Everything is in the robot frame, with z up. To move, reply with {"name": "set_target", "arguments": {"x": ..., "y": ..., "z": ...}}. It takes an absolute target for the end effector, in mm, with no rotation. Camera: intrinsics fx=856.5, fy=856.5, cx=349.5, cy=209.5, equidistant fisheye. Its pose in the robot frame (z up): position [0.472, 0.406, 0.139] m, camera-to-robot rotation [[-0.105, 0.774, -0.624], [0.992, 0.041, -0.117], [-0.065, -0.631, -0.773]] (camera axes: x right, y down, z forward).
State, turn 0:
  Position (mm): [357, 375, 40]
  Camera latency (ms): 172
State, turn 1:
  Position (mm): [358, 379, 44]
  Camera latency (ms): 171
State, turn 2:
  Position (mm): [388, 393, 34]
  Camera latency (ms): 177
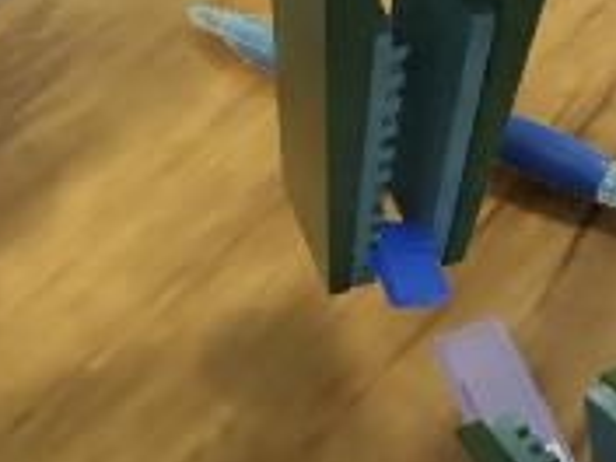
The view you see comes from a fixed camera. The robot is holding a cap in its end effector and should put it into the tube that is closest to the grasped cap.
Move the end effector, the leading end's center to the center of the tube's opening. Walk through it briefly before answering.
Now at [388, 393, 34]
Move by [1, 7, -7]
x: 388 + 1 = 389
y: 393 + 7 = 400
z: 34 - 7 = 27
So: {"name": "set_target", "arguments": {"x": 389, "y": 400, "z": 27}}

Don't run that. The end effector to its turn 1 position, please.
{"name": "set_target", "arguments": {"x": 358, "y": 379, "z": 44}}

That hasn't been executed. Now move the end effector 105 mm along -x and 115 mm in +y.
{"name": "set_target", "arguments": {"x": 283, "y": 508, "z": 34}}

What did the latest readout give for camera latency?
177 ms
